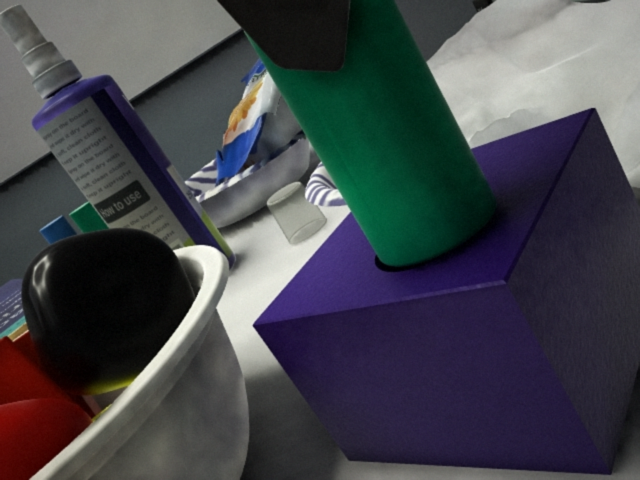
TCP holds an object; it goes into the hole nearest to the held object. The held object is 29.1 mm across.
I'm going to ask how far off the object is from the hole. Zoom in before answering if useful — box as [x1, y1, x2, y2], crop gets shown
[250, 0, 620, 370]
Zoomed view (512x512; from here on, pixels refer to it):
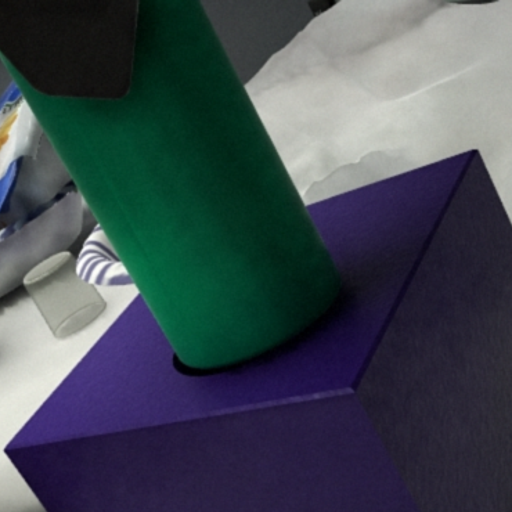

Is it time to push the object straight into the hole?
No. Move the object 1.4 mm left and 3.1 mm to the far side. Then slide it straight in.
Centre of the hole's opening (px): [251, 321]
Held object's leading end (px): [258, 317]
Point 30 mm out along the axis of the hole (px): [162, 166]
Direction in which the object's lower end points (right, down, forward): [0.50, 0.81, 0.29]
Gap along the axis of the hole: 1.2 mm
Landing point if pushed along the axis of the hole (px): [262, 323]
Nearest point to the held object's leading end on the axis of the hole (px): [247, 315]
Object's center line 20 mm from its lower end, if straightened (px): [199, 214]
